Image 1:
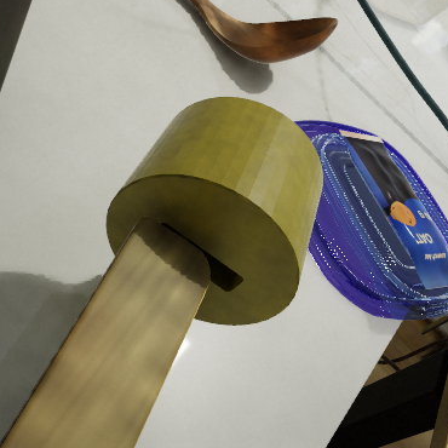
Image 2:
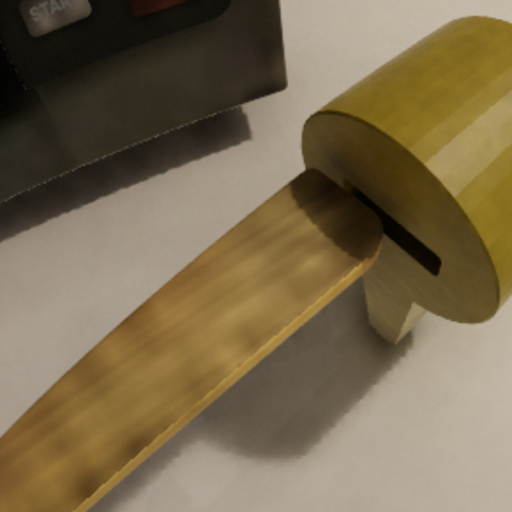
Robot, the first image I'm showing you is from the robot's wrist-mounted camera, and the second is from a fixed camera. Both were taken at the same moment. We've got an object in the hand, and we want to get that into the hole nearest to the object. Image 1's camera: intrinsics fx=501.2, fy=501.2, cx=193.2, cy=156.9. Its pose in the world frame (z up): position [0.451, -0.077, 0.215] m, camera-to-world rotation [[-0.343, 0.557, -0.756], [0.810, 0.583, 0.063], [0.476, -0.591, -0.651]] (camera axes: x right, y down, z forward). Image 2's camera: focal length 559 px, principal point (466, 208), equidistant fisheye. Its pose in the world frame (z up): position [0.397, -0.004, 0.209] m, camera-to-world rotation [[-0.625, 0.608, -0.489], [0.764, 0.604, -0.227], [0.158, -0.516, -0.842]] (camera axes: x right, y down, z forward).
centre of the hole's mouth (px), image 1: (196, 258)
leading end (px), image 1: (179, 241)
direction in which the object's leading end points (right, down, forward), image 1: [0.34, -0.51, 0.79]
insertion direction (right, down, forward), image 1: [0.34, -0.56, 0.76]
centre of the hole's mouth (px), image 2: (389, 227)
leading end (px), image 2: (357, 202)
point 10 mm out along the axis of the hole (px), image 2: (361, 253)
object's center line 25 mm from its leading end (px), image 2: (279, 264)
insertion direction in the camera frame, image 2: [0.63, -0.61, 0.49]
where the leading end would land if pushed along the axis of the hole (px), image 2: (365, 195)
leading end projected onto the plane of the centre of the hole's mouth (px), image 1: (182, 235)
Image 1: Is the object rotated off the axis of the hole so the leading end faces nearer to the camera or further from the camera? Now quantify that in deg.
3° further
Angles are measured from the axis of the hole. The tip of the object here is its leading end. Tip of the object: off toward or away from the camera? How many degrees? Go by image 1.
Away, 3°
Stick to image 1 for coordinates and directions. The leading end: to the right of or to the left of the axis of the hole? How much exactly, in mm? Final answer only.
7.2 mm left
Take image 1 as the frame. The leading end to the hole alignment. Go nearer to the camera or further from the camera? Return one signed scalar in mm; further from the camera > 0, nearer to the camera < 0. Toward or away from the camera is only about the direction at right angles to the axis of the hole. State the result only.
6.8
